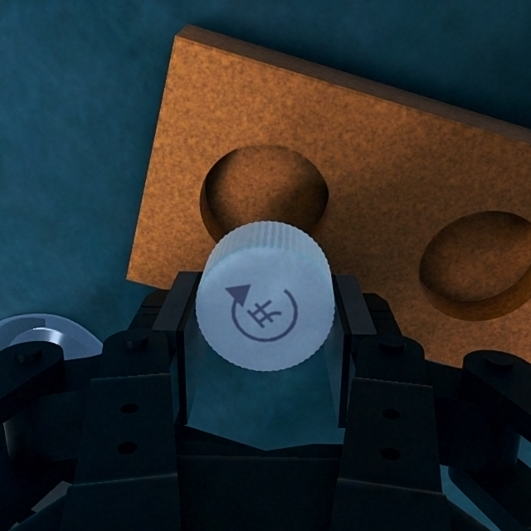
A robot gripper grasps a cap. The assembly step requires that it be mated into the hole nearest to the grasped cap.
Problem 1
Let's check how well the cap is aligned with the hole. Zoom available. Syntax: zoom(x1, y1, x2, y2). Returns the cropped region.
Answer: zoom(130, 60, 450, 380)
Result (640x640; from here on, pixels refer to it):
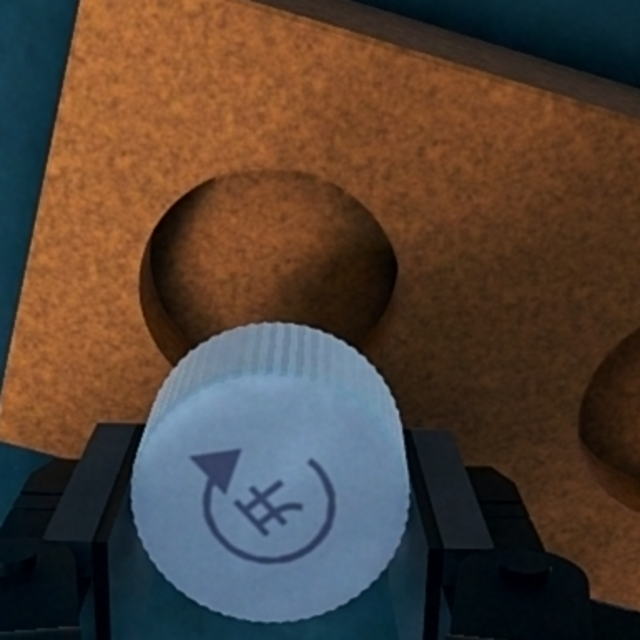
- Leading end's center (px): (275, 442)
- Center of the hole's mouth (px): (269, 293)
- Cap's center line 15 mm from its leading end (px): (270, 492)
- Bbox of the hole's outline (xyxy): [138, 167, 400, 407]
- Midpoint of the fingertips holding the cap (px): (271, 515)
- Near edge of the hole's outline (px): (283, 167)
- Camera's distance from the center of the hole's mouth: 17.2 cm
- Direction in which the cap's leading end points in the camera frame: [0.04, -0.35, 0.94]
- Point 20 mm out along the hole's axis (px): (260, 358)
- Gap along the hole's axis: 24 mm
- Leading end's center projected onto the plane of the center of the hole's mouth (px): (283, 357)

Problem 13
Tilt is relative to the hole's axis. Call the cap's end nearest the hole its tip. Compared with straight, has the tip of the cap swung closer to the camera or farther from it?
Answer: farther

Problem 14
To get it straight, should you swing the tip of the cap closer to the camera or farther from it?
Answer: closer

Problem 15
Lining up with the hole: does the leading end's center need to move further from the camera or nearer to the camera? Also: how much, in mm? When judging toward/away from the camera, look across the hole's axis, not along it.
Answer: Nearer, 9 mm

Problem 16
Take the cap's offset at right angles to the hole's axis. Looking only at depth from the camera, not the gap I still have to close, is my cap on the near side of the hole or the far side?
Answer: It's on the far side.
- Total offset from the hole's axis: 10 mm
